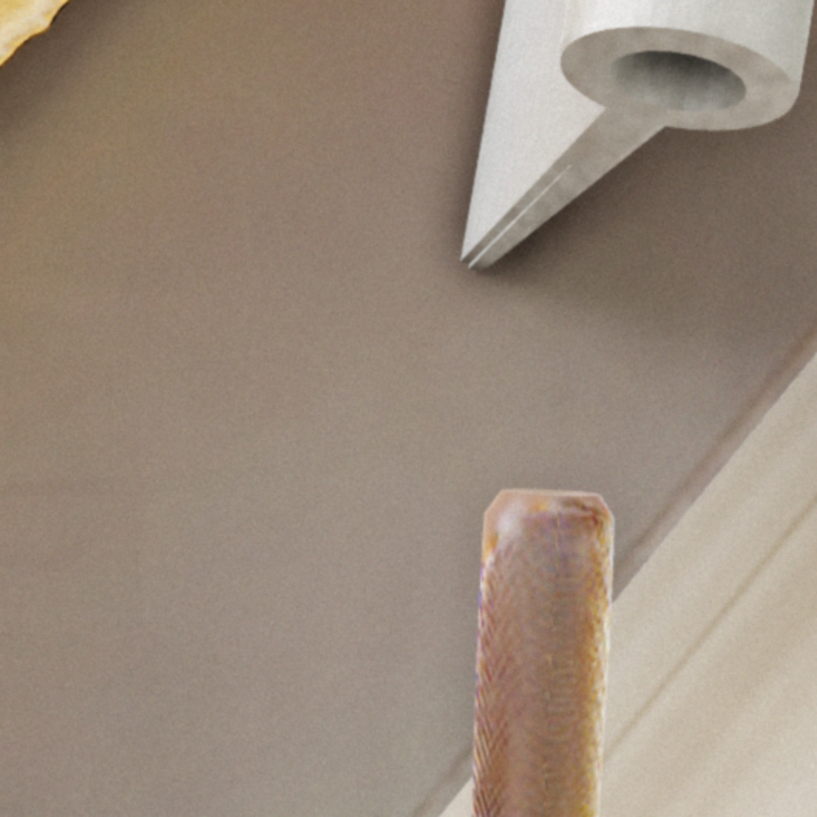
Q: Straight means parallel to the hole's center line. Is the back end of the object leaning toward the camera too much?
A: No
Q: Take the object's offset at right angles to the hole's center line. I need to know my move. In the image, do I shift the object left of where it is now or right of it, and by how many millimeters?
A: Right of it, 4 mm
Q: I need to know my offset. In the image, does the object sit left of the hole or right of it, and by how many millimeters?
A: Left of it, 4 mm
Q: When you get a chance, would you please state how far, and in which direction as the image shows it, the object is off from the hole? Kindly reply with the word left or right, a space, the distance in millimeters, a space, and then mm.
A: left 4 mm
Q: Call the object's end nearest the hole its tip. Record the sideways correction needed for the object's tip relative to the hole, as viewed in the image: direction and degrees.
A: Right, 7°
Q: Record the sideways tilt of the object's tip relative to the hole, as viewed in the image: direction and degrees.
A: Left, 7°
